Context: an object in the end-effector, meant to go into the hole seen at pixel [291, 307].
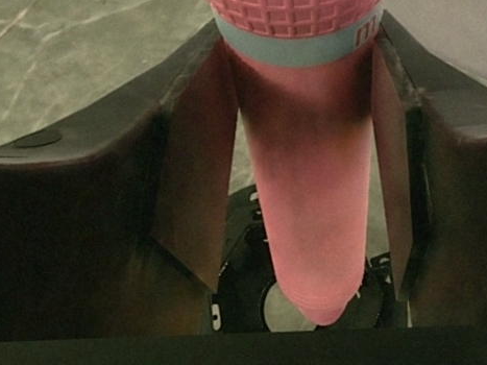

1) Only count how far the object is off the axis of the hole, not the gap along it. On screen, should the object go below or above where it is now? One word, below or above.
above
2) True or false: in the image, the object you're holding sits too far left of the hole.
False
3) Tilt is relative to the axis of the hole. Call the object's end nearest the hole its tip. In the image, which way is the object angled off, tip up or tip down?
Tip down
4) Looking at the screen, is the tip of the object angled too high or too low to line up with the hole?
Too low
